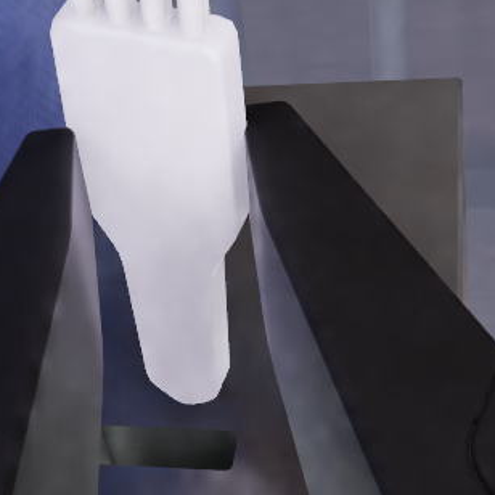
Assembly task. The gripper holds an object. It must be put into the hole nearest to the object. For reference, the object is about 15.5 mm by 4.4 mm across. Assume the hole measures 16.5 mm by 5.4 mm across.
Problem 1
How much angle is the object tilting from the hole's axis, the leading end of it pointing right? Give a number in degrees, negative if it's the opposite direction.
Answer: -4
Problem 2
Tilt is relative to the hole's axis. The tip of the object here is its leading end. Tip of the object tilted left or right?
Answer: Left
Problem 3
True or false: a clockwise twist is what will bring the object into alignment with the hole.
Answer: False
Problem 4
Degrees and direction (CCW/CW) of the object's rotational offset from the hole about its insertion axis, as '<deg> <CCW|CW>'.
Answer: 12 CW
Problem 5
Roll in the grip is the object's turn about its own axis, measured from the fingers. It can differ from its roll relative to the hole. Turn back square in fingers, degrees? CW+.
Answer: -26°
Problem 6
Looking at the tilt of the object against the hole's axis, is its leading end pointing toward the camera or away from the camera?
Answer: away
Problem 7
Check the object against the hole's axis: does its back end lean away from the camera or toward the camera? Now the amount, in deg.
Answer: toward, 7°
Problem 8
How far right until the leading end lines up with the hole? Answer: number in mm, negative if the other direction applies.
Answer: -5
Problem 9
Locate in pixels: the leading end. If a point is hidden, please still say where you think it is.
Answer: (191, 389)
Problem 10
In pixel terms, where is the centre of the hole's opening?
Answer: (162, 447)
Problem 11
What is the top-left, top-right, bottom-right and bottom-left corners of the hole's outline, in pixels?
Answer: (98, 425), (238, 430), (231, 470), (87, 463)
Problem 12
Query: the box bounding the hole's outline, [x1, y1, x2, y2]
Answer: [87, 425, 238, 470]
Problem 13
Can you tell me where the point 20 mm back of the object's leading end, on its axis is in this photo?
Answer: (174, 267)
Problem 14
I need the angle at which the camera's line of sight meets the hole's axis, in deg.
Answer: 40°
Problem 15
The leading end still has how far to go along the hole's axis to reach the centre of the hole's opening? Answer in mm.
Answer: 9 mm
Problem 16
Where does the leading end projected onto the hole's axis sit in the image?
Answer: (147, 395)
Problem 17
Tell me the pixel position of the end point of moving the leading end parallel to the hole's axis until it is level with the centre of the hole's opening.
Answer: (204, 442)
